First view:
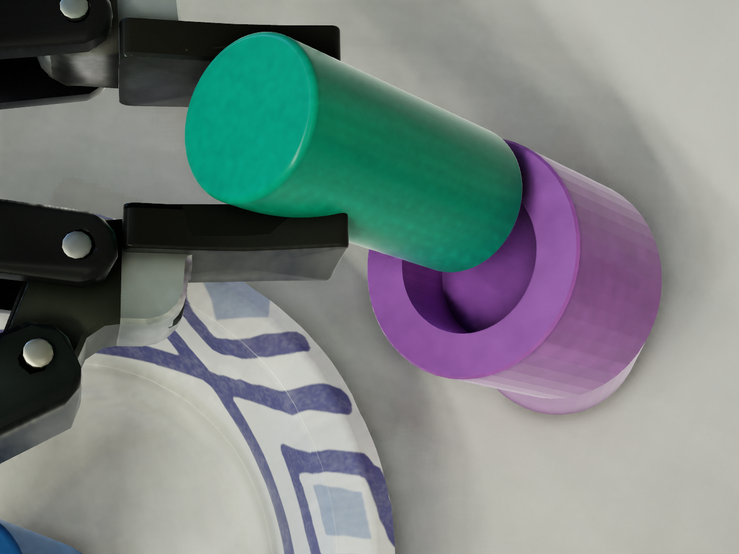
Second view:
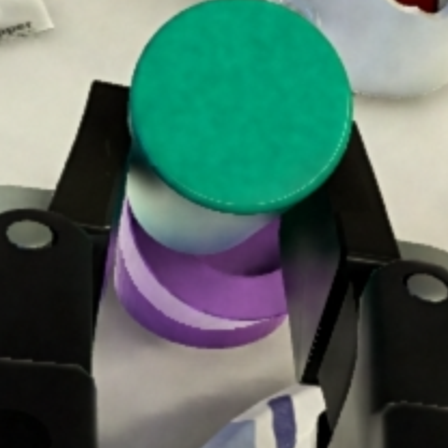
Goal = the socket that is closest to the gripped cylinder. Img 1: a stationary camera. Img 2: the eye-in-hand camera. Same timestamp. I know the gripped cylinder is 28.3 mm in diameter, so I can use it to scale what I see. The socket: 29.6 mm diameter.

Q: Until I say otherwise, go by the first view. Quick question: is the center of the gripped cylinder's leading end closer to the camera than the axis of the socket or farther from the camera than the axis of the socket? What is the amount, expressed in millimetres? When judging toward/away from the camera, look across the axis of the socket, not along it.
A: farther, 3 mm

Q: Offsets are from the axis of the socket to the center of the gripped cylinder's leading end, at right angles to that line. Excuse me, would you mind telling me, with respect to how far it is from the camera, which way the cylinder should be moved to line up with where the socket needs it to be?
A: Nearer the camera

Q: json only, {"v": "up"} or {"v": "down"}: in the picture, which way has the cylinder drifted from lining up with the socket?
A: {"v": "up"}

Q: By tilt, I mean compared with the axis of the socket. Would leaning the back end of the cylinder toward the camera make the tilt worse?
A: No

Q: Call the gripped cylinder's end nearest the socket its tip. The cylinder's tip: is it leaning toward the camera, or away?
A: toward

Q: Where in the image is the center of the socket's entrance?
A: [467, 256]

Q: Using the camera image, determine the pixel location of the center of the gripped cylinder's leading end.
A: [461, 200]

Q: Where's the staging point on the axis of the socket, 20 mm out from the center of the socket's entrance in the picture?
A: [410, 237]

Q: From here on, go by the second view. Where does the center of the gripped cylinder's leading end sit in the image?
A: [199, 182]

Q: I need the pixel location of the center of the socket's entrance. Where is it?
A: [246, 202]

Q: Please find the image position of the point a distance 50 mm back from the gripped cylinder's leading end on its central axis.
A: [233, 120]

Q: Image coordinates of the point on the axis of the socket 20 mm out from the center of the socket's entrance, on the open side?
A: [266, 180]

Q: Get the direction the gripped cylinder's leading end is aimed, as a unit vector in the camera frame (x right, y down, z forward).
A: [-0.08, 0.35, 0.94]

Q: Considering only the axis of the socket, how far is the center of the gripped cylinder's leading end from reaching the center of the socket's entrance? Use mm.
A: 4 mm

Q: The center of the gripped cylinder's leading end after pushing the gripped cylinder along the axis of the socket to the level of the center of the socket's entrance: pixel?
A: [197, 186]

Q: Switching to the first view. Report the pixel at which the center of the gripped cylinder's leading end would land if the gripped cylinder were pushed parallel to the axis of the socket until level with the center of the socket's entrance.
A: [470, 203]

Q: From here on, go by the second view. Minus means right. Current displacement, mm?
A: 10 mm

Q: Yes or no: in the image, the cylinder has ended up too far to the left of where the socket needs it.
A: Yes
